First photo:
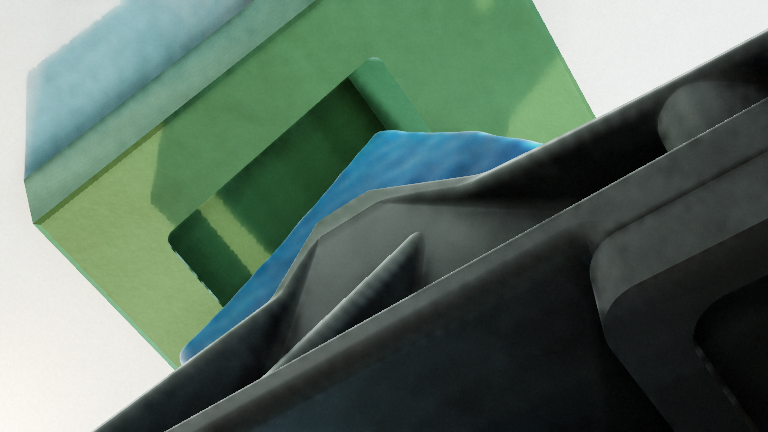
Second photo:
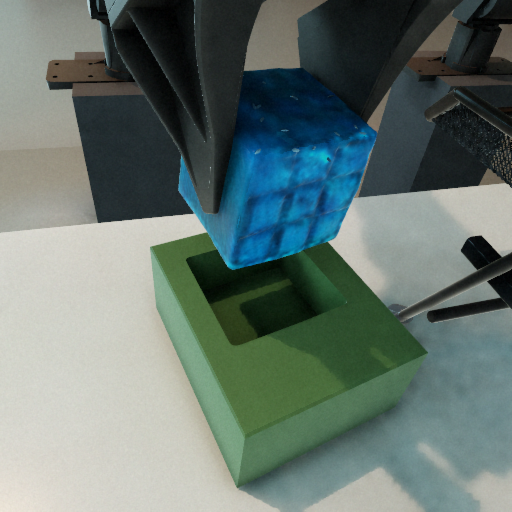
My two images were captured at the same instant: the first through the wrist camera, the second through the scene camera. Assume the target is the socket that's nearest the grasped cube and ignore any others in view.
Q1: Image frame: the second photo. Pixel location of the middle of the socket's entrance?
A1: x=264, y=280
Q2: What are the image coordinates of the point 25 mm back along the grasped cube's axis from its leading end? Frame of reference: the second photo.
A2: x=267, y=174
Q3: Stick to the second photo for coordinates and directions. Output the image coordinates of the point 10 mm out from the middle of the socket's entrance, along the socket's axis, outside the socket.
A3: x=266, y=267
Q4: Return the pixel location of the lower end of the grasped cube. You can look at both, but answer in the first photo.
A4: x=378, y=338
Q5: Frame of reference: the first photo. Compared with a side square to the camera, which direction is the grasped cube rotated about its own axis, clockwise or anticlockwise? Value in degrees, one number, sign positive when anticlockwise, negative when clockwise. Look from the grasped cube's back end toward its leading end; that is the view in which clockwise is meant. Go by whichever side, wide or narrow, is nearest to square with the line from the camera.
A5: -19
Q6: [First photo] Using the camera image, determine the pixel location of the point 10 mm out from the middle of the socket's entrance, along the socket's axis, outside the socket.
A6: x=372, y=259
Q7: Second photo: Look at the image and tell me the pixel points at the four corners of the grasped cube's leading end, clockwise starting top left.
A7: x=176, y=189, x=277, y=168, x=338, y=239, x=230, y=274
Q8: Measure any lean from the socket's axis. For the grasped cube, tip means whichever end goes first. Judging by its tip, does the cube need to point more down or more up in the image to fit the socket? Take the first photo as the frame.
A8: up
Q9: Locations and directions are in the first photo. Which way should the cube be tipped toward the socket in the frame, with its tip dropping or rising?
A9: rising
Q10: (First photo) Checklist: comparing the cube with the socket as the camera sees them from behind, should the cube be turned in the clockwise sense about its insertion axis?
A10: Yes
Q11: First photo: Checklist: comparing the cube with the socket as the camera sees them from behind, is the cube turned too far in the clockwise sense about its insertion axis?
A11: No
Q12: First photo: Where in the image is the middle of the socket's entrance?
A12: x=355, y=248
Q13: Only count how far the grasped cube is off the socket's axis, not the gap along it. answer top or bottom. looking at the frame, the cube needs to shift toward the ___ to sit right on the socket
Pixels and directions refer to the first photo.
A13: top
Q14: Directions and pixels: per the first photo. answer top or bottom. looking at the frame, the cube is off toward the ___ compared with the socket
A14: bottom
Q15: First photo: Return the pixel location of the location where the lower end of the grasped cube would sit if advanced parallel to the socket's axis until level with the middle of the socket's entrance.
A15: x=316, y=287
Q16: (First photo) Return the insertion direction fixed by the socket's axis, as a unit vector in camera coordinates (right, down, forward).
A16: [-0.42, -0.21, 0.89]
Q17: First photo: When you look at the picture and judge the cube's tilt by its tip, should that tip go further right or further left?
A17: The tip should go further right.
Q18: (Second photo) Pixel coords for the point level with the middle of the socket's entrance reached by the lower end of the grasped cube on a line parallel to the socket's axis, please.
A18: x=251, y=265
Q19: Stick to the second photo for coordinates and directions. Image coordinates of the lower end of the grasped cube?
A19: x=257, y=214
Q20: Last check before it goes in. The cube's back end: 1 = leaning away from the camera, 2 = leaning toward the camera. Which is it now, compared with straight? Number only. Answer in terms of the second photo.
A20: 2
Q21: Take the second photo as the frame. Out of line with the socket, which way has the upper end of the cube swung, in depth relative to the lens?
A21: Toward the lens
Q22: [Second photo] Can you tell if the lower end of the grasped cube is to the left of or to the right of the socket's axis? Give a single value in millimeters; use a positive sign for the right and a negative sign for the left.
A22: -7.8
